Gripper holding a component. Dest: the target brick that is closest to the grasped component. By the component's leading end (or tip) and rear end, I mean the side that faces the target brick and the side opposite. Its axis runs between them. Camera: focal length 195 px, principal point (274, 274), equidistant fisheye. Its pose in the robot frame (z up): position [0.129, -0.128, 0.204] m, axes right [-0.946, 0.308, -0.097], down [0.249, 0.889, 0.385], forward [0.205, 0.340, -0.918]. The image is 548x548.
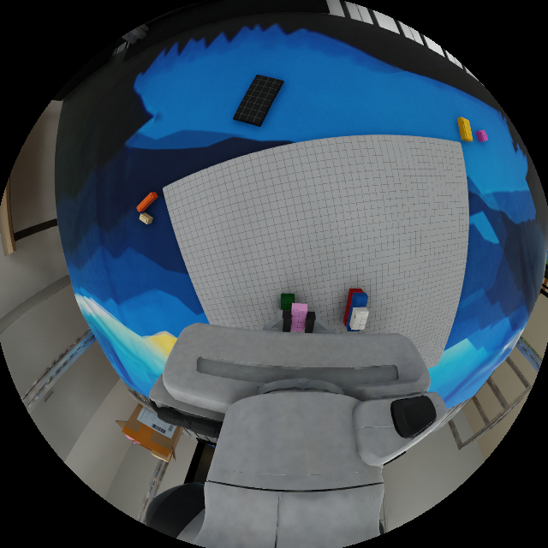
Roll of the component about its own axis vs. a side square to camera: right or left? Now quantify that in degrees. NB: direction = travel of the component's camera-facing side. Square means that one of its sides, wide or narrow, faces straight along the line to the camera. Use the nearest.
Right, 6°
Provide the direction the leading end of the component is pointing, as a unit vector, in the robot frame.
[-0.04, -0.14, -0.99]
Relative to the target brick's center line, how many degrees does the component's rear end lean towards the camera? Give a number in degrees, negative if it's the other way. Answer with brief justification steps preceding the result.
Leading end at (298, 314)
10 mm back along its center line: (298, 321)
If it were straight, that would be at (298, 320)
The difference has a component of 1.1 px farther from the camera
At about 0.77 px/mm, that's 1.1 / 0.77 = 1.4 mm
Its rear end leans asin(1.4 / 10) = 8° that way, so its leading end points closer to the camera
Answer: -8
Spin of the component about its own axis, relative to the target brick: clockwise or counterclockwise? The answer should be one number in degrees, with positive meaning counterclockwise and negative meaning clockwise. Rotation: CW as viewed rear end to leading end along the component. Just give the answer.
-3
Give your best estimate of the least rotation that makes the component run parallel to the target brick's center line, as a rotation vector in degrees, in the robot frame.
[8, -3, 0]
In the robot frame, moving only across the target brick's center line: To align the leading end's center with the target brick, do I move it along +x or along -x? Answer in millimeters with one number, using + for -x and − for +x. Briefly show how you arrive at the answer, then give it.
Move right ≈ -12.3 mm, along [-0.96, 0.28, 0.00]
Move farther from the camera ≈ 3.1 mm, along [0.28, 0.96, 0.00]
x: -12.3 × -0.96 + 3.1 × 0.28 = 12.7 mm
Answer: -12.7
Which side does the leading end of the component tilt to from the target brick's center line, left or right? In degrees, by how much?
0°
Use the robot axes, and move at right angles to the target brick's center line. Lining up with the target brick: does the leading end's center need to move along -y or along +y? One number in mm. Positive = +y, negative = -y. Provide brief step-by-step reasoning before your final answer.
Move right ≈ -12.3 mm, along [-0.96, 0.28, 0.00]
Move farther from the camera ≈ 3.1 mm, along [0.28, 0.96, 0.00]
y: -12.3 × 0.28 + 3.1 × 0.96 = -0.5 mm
Answer: -0.5
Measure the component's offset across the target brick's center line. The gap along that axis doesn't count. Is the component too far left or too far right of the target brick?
right
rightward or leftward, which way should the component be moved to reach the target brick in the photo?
leftward
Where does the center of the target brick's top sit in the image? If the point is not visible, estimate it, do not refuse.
(287, 310)
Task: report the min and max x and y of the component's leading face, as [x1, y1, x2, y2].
[289, 302, 307, 325]
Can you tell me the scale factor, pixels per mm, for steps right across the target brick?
0.9
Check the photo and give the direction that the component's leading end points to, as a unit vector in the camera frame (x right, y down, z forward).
[0.10, -0.51, 0.85]
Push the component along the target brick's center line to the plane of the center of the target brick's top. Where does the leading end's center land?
(298, 308)
